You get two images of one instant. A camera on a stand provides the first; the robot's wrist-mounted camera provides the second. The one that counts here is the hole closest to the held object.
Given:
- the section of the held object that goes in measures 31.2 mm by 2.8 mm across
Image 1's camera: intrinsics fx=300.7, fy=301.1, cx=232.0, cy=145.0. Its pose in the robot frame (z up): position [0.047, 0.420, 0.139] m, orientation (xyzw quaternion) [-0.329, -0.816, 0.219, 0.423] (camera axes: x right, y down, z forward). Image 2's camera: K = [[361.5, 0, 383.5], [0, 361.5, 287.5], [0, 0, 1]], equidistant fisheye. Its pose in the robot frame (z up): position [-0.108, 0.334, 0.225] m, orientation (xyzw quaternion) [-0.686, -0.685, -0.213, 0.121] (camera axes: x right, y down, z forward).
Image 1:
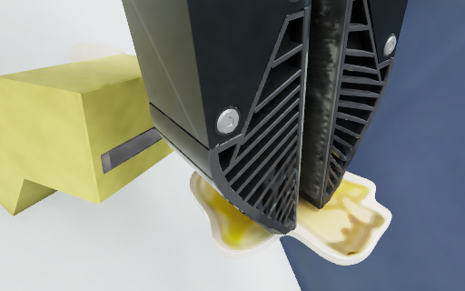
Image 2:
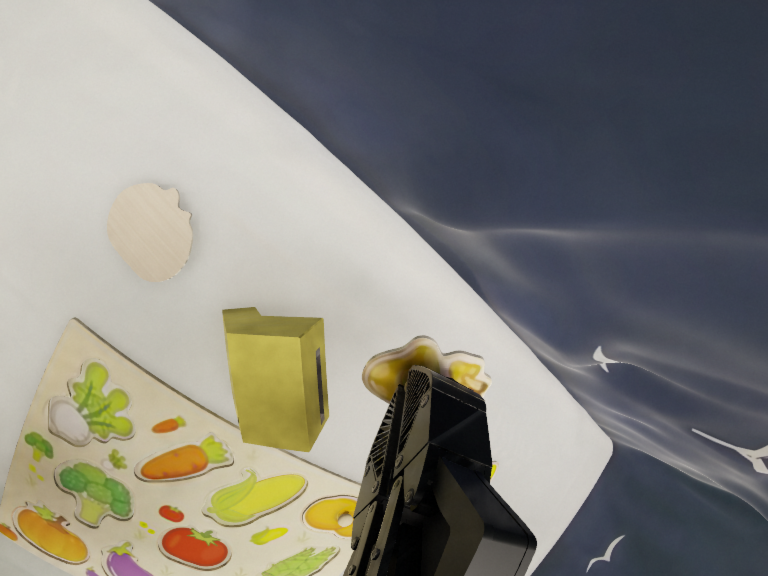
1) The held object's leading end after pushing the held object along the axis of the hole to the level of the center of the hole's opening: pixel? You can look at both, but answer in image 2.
[325, 374]
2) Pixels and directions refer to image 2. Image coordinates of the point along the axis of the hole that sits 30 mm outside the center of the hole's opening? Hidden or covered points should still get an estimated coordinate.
[378, 390]
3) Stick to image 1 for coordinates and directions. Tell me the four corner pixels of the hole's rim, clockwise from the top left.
[108, 152], [168, 119], [169, 133], [111, 168]
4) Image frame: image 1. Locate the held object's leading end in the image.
[193, 174]
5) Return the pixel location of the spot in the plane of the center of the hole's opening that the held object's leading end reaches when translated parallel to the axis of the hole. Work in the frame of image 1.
[150, 163]
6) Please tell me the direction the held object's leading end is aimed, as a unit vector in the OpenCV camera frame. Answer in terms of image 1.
[-0.92, -0.16, 0.35]
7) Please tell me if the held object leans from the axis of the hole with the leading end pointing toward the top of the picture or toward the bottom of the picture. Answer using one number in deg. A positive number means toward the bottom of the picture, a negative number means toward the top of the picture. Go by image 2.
0
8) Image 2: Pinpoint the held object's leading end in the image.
[362, 376]
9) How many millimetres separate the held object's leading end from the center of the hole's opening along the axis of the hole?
20 mm
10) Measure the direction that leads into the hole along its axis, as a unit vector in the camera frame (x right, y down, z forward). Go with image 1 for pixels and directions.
[-0.92, -0.20, 0.34]
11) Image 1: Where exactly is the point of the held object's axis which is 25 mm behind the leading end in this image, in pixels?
[256, 188]
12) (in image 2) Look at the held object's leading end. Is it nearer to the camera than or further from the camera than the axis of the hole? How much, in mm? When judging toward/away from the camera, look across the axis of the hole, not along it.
9 mm further
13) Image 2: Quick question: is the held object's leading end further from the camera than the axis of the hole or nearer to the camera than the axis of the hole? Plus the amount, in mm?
9 mm further
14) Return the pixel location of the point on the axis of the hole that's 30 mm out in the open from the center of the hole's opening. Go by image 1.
[214, 158]
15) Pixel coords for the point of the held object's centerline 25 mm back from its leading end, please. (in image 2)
[409, 378]
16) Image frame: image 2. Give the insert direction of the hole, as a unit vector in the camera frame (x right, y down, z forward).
[-0.99, -0.01, 0.12]
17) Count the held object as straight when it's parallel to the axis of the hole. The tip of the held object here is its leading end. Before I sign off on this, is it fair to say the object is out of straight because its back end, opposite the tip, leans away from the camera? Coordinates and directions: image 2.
No
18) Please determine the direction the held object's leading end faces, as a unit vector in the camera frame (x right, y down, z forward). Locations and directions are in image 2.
[-0.99, 0.00, 0.16]
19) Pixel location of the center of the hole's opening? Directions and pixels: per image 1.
[143, 141]
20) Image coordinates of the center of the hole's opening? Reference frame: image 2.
[320, 387]
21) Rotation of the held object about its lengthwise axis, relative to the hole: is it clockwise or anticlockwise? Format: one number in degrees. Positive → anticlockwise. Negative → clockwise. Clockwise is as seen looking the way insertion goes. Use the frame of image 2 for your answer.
12
